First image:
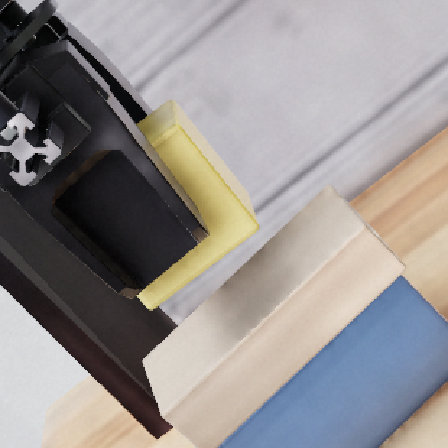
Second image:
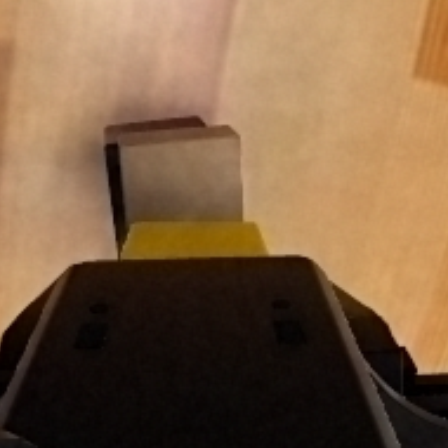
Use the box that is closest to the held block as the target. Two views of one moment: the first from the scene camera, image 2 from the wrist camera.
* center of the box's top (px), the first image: [247, 295]
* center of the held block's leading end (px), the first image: [202, 251]
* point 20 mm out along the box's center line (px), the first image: [186, 236]
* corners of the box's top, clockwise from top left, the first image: [140, 360], [328, 181], [364, 223], [160, 417]
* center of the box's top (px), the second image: [187, 260]
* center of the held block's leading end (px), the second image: [195, 285]
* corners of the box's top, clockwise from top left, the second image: [117, 145], [241, 135], [248, 358], [140, 371]
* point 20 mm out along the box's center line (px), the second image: [198, 294]
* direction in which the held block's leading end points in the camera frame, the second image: [-0.03, -0.31, 0.95]
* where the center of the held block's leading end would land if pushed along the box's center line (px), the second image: [187, 260]
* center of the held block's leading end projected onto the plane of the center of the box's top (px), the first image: [246, 295]

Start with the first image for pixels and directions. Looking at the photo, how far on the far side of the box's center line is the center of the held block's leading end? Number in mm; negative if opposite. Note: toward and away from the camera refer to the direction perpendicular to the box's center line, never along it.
0.2

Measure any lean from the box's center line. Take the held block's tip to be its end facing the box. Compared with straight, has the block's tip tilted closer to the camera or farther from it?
Closer to the camera.

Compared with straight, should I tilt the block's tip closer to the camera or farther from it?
Farther from the camera.

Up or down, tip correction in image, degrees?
Up 7°

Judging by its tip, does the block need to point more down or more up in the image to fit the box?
up

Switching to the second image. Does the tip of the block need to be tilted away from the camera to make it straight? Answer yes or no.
no

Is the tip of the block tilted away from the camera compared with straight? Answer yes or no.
yes
